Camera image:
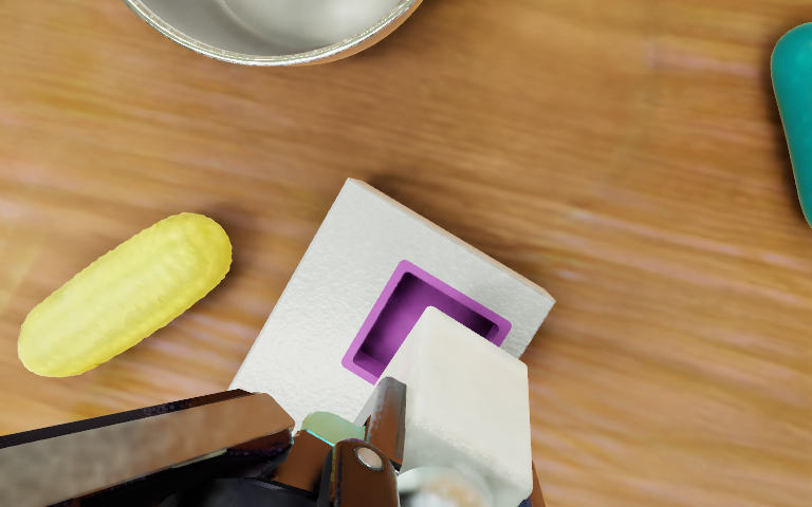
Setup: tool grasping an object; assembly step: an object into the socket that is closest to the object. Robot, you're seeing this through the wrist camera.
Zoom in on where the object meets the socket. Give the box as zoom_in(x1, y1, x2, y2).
zoom_in(290, 107, 690, 507)
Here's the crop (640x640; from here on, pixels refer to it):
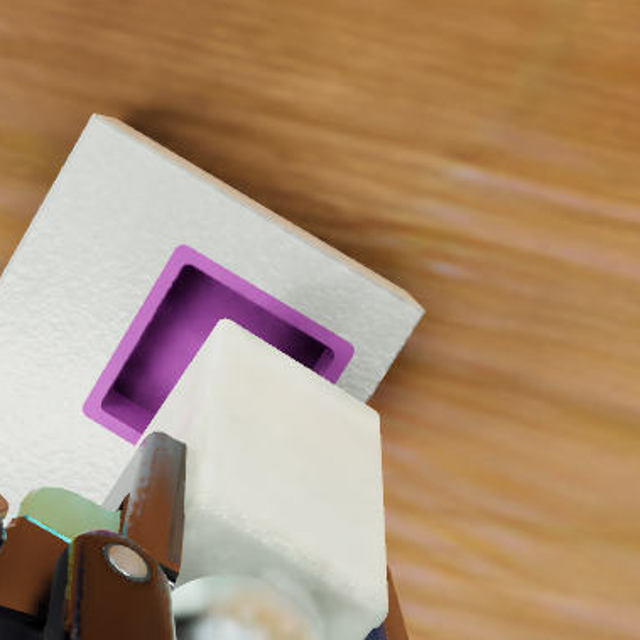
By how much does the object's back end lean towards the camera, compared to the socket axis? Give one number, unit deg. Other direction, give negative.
-9
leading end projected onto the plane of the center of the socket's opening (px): [253, 411]
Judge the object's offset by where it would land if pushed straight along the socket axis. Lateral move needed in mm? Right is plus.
-8.6 mm
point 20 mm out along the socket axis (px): [209, 407]
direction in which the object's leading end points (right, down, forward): [0.11, -0.24, 0.96]
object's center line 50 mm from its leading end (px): [238, 602]
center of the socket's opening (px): [215, 380]
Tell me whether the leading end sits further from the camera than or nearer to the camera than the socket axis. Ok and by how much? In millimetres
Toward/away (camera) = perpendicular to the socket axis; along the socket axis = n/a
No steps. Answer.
further, 5.1 mm
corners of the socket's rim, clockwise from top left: [185, 260], [337, 352], [246, 497], [97, 407]
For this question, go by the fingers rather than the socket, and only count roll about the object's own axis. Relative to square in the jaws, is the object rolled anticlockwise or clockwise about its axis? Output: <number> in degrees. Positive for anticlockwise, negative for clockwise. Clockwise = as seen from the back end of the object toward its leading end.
-1
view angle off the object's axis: 26°
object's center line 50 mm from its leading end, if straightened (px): [243, 549]
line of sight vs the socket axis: 15°
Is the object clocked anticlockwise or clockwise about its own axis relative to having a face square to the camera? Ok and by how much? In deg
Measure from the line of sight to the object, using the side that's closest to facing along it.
clockwise, 28°
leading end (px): [251, 435]
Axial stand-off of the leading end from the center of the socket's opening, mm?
Unclear from nearly end-on: roughly 0 to 19 mm. A side view would settle it.
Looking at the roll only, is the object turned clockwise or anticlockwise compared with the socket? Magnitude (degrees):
clockwise, 2°
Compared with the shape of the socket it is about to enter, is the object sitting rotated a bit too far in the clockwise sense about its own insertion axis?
Yes
